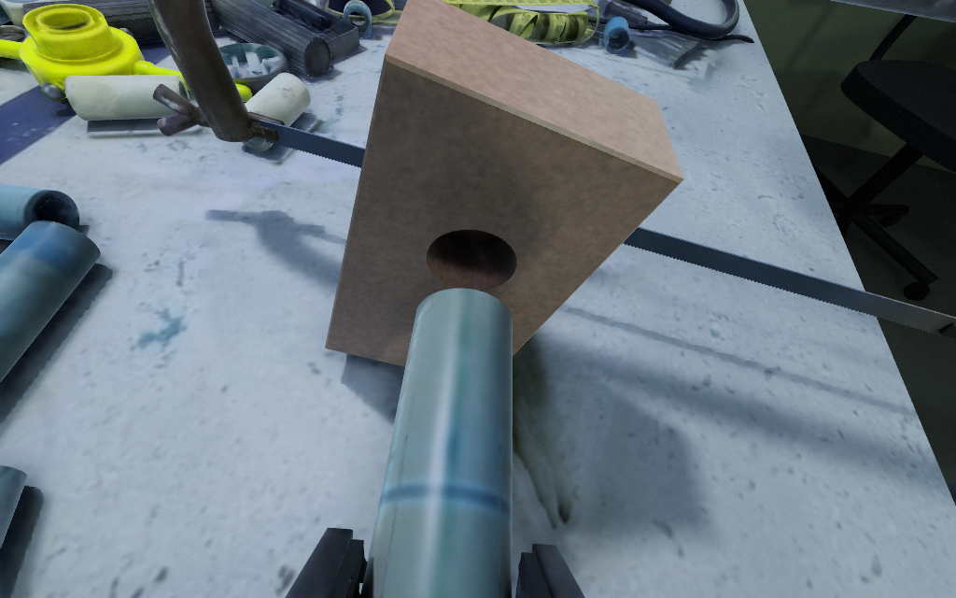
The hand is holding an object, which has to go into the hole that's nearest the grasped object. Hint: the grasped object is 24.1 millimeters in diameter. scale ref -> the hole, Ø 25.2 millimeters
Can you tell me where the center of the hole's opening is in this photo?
(471, 262)
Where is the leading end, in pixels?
(464, 319)
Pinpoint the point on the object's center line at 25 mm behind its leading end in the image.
(455, 411)
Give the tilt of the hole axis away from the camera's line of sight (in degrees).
49°
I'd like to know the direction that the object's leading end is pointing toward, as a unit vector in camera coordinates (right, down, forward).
[0.06, -0.75, 0.66]
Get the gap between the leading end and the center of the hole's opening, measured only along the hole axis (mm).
19.3 mm
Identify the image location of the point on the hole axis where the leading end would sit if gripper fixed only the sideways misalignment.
(465, 320)
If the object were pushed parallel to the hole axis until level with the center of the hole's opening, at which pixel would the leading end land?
(469, 262)
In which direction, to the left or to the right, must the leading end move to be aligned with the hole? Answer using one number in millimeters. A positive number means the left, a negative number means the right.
-0.5
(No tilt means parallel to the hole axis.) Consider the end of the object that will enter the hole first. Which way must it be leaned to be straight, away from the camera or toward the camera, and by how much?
Toward the camera, 5°
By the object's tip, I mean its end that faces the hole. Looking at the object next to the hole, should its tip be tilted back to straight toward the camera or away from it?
Its tip should be tilted back toward the camera.
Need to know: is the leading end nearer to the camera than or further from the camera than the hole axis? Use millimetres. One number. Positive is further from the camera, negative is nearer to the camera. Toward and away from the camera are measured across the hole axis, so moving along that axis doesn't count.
-0.2
